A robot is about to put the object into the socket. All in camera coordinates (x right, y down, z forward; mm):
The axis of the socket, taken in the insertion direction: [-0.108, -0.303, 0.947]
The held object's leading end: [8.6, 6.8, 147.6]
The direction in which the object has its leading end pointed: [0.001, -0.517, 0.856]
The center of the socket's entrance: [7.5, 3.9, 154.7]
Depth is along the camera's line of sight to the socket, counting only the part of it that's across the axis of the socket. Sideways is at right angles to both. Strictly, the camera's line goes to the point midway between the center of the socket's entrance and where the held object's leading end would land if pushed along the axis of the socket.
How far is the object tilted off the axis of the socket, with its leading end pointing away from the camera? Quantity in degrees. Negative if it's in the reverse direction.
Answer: -10

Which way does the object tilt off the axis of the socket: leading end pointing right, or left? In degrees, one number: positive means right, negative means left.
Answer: 11

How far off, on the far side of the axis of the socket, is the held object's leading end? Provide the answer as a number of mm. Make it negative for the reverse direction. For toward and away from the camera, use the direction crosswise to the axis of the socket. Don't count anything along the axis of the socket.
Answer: 1
